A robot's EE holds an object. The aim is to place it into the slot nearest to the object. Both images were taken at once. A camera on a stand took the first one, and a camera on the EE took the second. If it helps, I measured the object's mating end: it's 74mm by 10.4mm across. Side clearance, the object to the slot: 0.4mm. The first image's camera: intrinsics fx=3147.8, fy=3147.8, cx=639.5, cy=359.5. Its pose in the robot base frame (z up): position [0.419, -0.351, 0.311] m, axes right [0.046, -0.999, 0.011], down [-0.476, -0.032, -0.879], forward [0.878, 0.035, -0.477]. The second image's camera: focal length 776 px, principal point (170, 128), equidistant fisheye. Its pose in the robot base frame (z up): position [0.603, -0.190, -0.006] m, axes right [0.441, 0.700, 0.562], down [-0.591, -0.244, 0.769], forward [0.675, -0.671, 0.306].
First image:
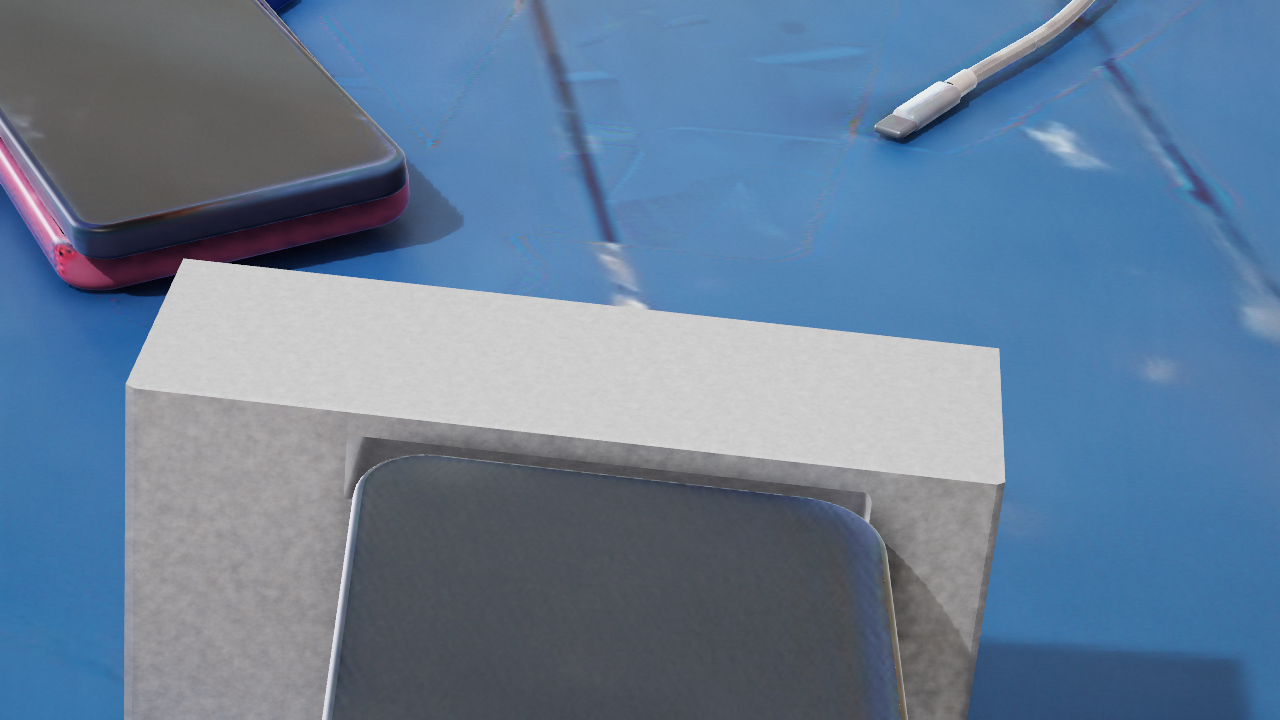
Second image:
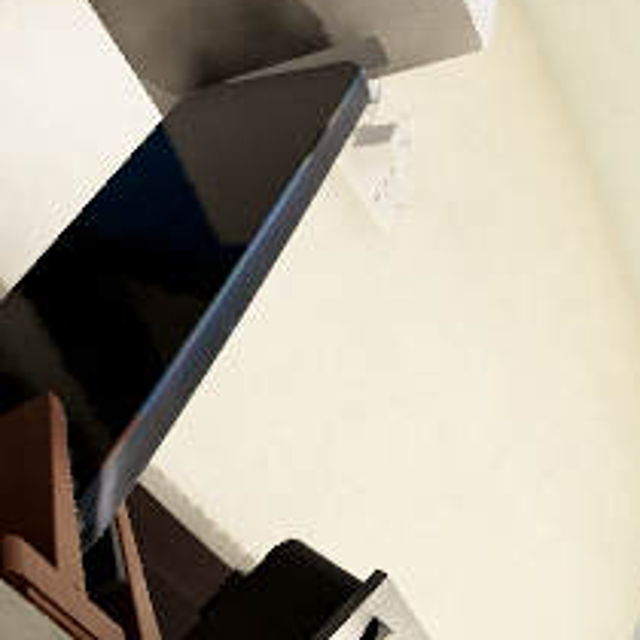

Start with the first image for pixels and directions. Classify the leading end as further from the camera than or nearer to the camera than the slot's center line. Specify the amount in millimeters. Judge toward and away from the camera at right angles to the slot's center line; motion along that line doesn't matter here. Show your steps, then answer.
The first image: leading end at (617, 503), slot at (606, 497)
The second image: leading end at (278, 86), slot at (283, 78)
Let g be the gap along the axis, d the offset away from the first image's camera, and s the offset to the right in the first image
s ≈ 1.8 mm
In the first image it looks 0.5 mm out along the axis: 0.52 g + 0.85 d = 0.5
In the second image it looks 3.2 mm out along the axis: 0.62 g - 0.51 d + 0.6 s = 3.2
Solving: g = 2.6 mm, d = -1.0 mm
=> nearer, 1.0 mm
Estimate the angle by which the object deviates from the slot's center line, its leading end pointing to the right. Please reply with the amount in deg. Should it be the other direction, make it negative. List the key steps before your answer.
Leading end at (617, 503)
30 mm back along its center line: (617, 627)
If it were straight, that would be at (598, 619)
The difference has a component of 19.8 px to the right
At about 7.54 px/mm, that's 19.8 / 7.54 = 2.6 mm
Its back end leans asin(2.6 / 30) = 5° that way, so its leading end points to the left
=> -5
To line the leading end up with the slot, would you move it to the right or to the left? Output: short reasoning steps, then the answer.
Leading end at (617, 503), slot at (606, 497)
Gap along the axis ≈ 2.6 mm
Pushed straight in, it lands at (619, 493)
Its miss has a component of 12.4 px to the right
Scale that way ≈ 7.05 px/mm
Offset = 12.4 / 7.05 = 1.8 mm
=> left
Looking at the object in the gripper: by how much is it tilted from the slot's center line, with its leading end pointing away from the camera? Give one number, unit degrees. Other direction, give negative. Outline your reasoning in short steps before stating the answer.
If it were straight, the object would be seen about 31° from end-on
It's seen about 33° from end-on
Its back end leans 33 - 31 = 2° further from the camera, so its leading end points nearer to the camera
=> -2
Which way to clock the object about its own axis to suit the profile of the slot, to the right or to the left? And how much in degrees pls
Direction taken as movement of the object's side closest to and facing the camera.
left, 3 degrees
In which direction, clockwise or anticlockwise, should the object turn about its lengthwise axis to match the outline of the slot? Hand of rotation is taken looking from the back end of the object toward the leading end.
anticlockwise
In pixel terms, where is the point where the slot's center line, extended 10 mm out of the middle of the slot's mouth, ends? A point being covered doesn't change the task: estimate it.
(599, 534)
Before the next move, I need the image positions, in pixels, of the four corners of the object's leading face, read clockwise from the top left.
(400, 446), (843, 497), (830, 557), (392, 508)
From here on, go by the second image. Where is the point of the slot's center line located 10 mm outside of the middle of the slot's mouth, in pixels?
(274, 95)
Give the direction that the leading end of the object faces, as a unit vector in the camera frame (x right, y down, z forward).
[0.50, -0.57, 0.65]
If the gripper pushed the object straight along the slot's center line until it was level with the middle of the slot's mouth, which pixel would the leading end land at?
(280, 82)
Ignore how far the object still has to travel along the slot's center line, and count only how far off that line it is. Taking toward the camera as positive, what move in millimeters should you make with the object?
2.0 mm
